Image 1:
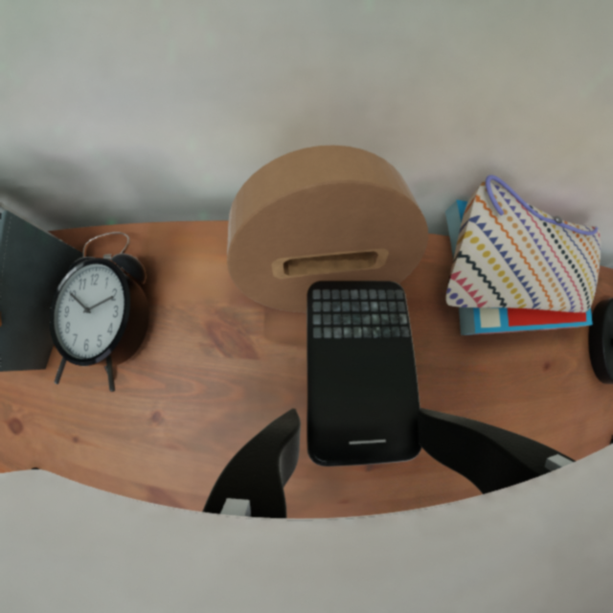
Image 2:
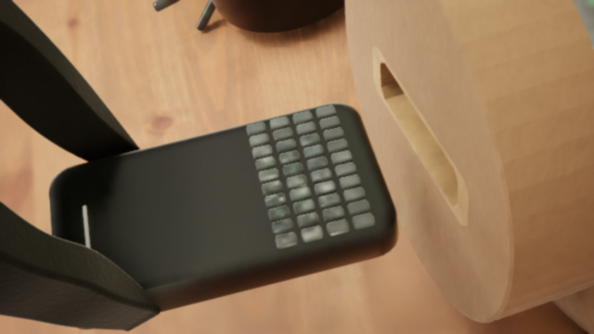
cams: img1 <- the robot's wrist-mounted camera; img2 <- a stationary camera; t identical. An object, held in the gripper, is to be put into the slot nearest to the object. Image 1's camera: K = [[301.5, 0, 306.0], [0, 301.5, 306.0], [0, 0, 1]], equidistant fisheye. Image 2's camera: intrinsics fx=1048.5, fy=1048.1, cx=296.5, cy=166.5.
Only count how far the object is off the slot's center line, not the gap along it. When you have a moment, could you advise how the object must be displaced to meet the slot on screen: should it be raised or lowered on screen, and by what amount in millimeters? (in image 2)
Raised, 8 mm
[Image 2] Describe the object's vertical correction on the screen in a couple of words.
Move it up
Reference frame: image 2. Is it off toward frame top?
No
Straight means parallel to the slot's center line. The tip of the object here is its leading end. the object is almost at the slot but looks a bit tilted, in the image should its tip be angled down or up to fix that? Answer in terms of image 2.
its tip should be angled up.
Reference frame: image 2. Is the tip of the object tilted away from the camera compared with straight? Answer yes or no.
no
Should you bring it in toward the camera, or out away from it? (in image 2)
Out away from it
